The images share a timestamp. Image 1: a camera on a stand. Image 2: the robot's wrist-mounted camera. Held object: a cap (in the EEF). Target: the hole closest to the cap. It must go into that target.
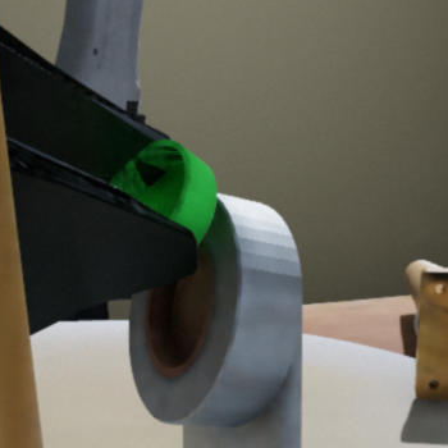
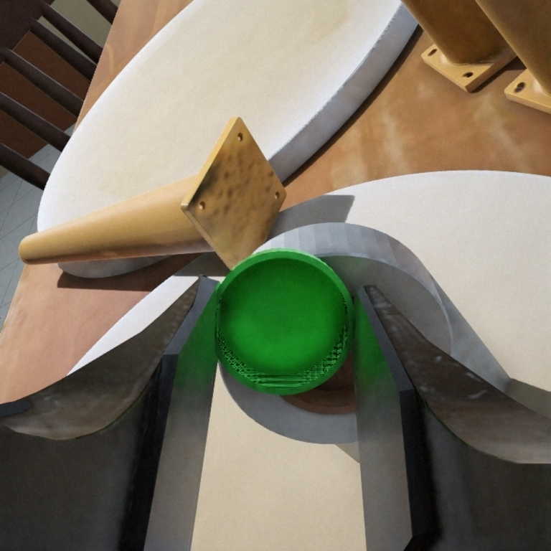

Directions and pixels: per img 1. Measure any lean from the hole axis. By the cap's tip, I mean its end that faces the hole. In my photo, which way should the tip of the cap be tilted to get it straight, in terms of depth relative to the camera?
Toward the camera
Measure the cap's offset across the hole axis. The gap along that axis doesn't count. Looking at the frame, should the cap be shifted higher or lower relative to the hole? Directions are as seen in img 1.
Lower
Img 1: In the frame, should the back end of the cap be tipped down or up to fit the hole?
down
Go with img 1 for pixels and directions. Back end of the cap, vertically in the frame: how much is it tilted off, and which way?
15°, up
